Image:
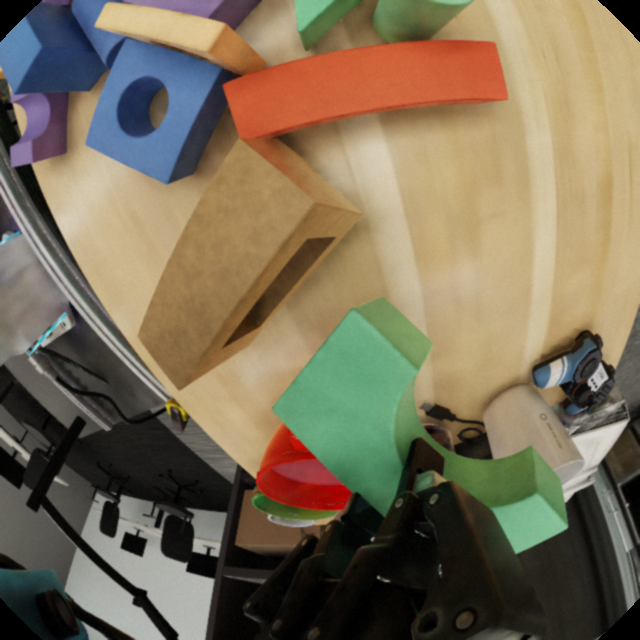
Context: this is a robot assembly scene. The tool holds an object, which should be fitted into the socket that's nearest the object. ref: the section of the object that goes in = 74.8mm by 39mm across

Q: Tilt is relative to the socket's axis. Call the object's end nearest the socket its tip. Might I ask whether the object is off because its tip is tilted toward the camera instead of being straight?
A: No

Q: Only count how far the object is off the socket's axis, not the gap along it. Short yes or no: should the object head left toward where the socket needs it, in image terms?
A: No

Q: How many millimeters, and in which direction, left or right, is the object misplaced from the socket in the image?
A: 4.4 mm, left
